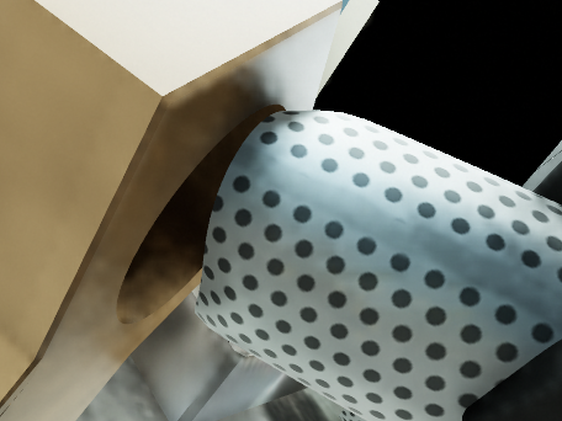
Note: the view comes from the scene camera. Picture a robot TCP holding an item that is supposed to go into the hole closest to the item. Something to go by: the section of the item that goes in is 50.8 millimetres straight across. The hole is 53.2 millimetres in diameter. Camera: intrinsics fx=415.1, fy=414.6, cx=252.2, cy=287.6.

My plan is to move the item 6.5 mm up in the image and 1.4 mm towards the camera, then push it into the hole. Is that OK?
No. That move goes the wrong way. Tilt the item's rear end 10.0° down in the image and 3.3° away from the camera, pivoting on its leading end. Move the item 6.5 mm down in the image and 1.4 mm towards the camera. Then guide it straight in.
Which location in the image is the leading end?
[246, 212]
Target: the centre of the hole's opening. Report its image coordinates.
[208, 222]
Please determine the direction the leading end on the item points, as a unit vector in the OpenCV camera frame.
[-0.87, -0.47, 0.13]
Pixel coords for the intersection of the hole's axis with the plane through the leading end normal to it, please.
[226, 236]
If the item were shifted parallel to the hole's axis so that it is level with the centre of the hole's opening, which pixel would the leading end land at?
[228, 198]
